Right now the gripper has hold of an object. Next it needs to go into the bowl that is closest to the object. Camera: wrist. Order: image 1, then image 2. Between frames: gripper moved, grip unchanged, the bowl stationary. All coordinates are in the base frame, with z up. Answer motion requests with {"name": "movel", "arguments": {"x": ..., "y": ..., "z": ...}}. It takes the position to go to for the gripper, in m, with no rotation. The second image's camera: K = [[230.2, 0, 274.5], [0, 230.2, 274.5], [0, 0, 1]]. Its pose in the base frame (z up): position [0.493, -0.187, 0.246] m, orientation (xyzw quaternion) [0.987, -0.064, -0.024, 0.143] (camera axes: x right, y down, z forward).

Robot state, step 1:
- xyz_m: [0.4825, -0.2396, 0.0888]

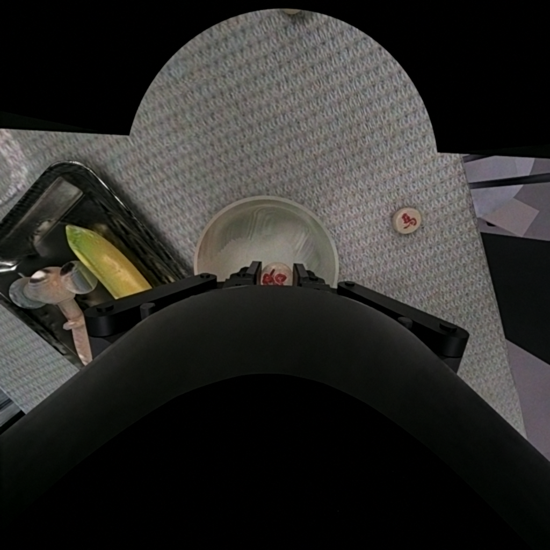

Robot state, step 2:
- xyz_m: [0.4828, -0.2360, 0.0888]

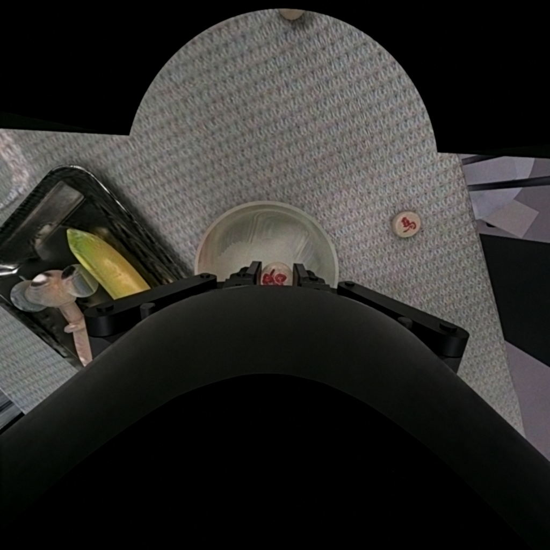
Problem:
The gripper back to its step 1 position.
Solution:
{"name": "movel", "arguments": {"x": 0.4825, "y": -0.2396, "z": 0.0888}}
